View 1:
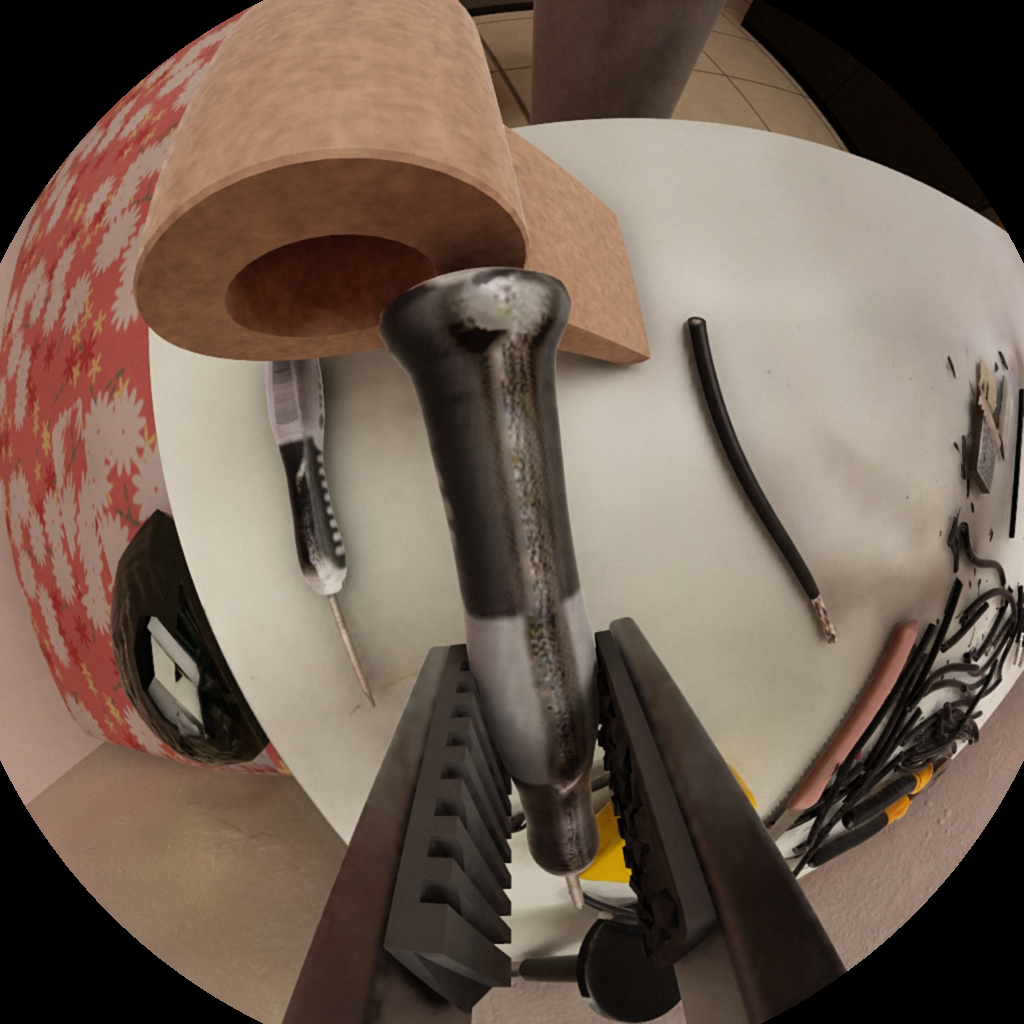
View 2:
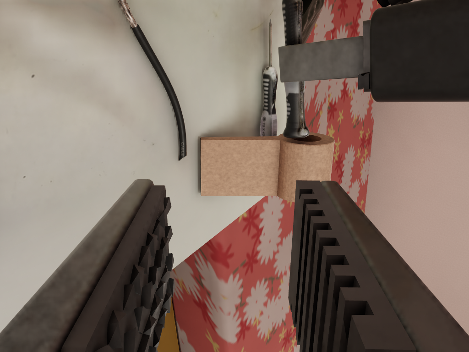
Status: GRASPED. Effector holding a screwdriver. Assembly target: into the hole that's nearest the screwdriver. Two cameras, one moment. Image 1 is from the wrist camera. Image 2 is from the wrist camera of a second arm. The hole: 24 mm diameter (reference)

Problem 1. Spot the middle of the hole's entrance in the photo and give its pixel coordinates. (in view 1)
(331, 296)
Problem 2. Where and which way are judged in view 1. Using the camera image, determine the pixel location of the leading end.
(471, 294)
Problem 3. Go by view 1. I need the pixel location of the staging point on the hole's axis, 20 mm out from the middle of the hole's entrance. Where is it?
(348, 472)
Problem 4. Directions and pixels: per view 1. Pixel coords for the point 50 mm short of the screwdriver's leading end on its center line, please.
(541, 703)
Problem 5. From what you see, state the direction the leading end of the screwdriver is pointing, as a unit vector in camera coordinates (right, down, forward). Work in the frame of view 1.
[-0.16, -0.96, -0.24]
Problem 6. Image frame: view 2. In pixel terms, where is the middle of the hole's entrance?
(305, 137)
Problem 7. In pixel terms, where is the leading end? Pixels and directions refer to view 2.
(296, 136)
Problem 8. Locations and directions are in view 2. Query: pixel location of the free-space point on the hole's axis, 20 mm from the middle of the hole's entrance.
(307, 112)
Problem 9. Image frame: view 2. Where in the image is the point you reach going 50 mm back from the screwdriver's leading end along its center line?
(293, 67)
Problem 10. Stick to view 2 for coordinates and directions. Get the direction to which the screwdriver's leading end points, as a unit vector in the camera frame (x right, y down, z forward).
[0.08, 0.96, 0.28]
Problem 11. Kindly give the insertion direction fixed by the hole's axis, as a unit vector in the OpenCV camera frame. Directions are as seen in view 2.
[-0.02, 0.94, 0.33]
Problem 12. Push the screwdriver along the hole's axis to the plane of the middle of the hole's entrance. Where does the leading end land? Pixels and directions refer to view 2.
(296, 141)
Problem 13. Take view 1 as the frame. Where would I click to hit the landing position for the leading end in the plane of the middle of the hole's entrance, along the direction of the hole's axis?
(467, 266)
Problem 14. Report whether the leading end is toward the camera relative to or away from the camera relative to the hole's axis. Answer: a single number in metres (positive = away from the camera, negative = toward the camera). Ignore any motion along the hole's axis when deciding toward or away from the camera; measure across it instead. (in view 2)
-0.0135
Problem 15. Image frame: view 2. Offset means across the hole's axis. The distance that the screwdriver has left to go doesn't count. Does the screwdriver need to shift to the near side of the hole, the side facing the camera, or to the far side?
far
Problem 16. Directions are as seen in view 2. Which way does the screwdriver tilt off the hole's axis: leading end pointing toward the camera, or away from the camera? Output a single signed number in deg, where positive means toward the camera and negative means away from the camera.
+2
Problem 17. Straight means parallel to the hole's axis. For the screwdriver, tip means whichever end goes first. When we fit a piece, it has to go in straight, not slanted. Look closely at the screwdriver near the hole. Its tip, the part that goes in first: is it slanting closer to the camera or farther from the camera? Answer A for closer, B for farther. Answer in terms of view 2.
A
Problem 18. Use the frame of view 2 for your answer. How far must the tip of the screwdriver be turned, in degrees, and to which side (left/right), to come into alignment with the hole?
6 degrees, left
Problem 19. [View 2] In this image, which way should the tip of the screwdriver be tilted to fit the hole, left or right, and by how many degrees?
Left, 6 degrees
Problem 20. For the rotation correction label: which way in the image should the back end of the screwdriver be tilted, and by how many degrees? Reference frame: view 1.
Left, 3°
